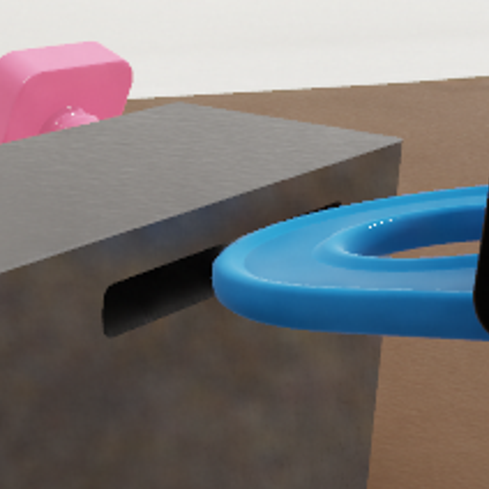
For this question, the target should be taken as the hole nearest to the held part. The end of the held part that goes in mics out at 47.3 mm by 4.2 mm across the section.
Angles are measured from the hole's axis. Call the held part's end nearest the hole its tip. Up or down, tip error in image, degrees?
Down 10.5°

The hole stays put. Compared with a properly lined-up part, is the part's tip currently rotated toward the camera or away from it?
The tip is rotated 2.9° away from the camera.

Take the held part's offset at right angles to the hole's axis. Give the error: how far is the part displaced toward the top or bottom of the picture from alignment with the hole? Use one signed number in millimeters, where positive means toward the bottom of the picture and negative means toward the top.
-2 mm

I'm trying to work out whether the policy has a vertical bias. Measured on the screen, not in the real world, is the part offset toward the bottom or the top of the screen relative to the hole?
Top

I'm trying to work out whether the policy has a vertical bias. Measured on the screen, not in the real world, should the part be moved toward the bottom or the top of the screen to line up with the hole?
Bottom

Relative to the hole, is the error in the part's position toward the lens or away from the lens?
Toward the lens

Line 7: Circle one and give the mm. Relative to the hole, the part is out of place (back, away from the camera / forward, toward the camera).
Forward, toward the camera, 4 mm
